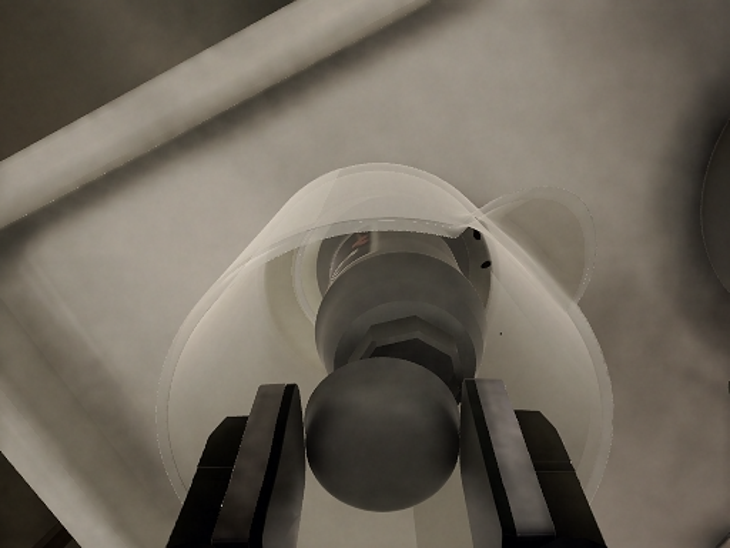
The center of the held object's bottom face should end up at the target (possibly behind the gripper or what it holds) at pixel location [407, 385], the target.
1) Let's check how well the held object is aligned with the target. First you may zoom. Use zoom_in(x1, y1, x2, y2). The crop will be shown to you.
zoom_in(260, 288, 520, 548)
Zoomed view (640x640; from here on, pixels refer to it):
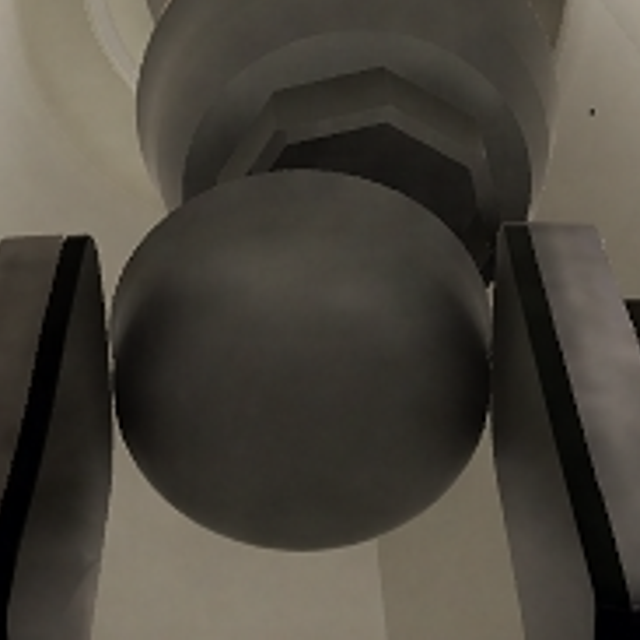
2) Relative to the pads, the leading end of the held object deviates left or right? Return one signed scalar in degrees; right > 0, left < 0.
-0.2
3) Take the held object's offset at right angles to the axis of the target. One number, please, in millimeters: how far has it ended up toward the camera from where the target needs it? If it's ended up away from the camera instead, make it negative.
-4.3 mm
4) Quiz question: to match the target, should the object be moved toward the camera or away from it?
Toward it
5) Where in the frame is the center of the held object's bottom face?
(300, 336)
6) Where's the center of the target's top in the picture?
(362, 239)
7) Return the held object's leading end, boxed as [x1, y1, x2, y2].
[110, 170, 491, 488]
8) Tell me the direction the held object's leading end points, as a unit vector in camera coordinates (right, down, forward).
[0.01, -0.39, 0.92]
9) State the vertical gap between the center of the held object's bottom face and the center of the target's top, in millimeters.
6.5 mm
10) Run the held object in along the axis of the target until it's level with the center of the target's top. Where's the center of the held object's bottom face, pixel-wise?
(298, 291)
